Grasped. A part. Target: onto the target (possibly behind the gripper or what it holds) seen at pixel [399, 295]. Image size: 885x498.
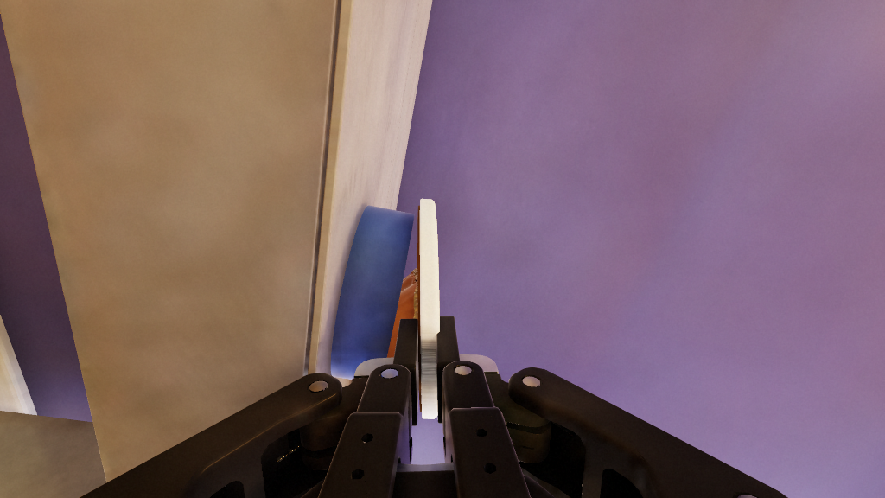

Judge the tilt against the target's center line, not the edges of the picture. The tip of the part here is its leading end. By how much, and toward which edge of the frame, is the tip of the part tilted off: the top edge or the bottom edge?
11° toward the bottom edge

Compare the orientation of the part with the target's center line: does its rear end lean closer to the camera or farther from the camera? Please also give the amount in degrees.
Closer, 5°
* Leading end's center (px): (419, 304)
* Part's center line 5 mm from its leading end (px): (429, 304)
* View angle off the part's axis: 89°
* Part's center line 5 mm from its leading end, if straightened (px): (429, 306)
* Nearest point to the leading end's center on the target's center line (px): (417, 298)
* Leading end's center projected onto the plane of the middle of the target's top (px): (398, 300)
